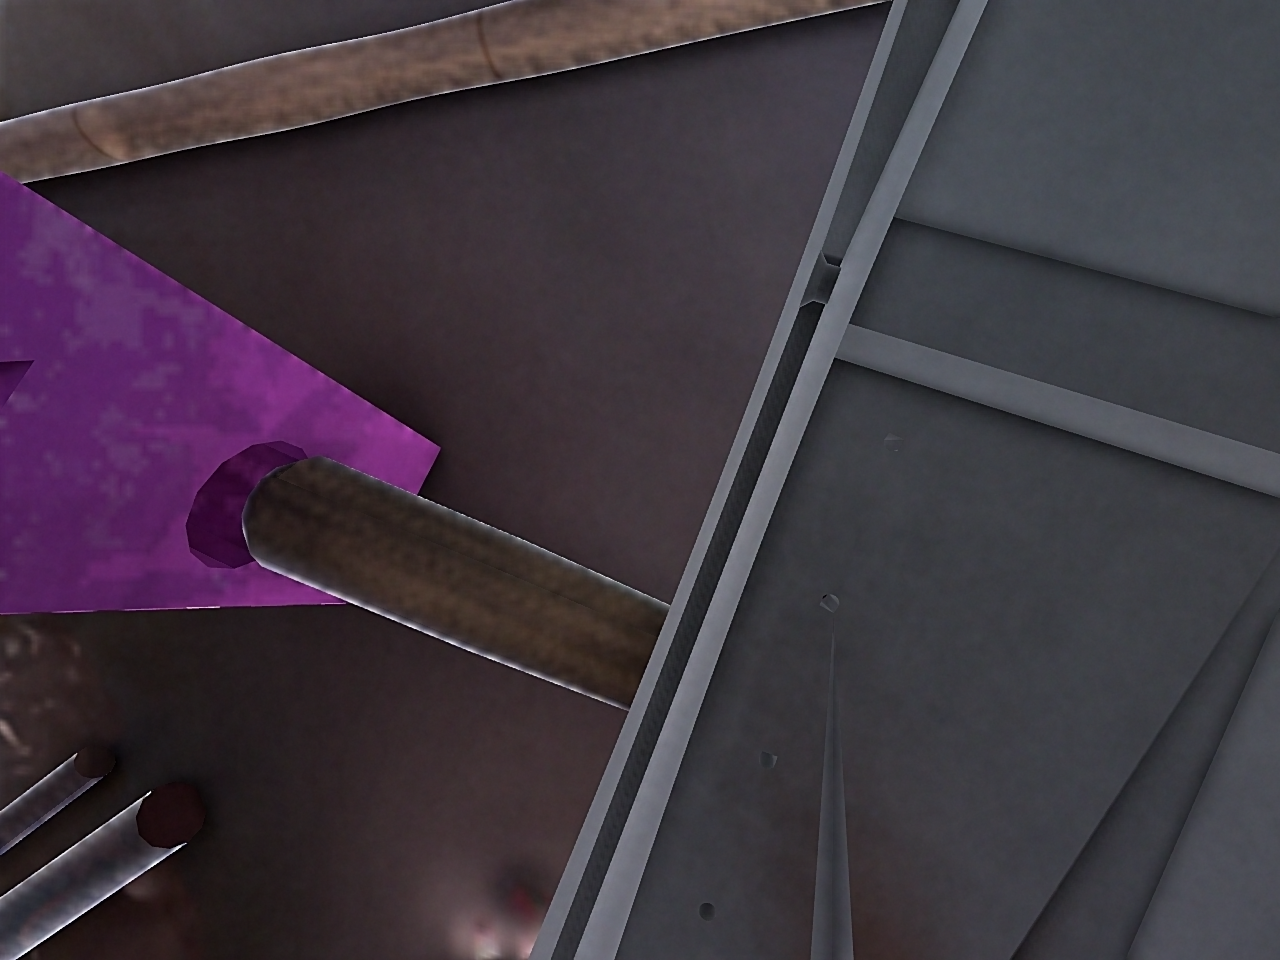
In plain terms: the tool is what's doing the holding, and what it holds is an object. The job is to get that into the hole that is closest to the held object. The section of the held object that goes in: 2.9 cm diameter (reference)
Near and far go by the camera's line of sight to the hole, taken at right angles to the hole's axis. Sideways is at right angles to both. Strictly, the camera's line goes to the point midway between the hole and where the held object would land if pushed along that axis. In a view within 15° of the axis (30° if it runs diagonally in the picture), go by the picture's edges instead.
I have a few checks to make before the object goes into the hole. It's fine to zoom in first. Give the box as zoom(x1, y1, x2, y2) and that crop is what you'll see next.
zoom(40, 250, 610, 820)
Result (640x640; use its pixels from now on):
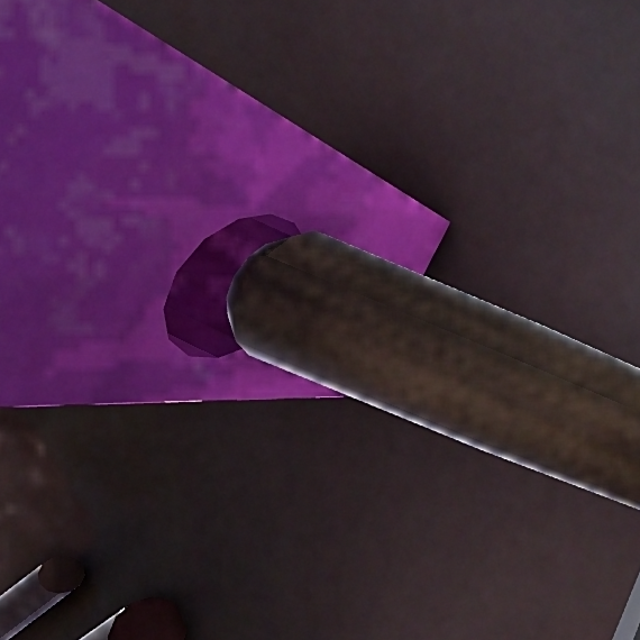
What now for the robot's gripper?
Tilt the object's rear end 2° toward the bottom of the picture and 5° to the near side, pivoting on its leading end. Shift the object 2.5 mm toward the bottom of the picture and 1.5 mm to the near side. Then slide it straight in.
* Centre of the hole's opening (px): (244, 286)
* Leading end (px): (266, 282)
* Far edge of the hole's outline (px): (291, 307)
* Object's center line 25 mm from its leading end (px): (371, 326)
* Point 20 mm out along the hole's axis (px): (323, 323)
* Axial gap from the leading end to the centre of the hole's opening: 2.7 mm
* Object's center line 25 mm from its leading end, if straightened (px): (365, 328)
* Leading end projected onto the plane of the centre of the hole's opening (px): (256, 278)
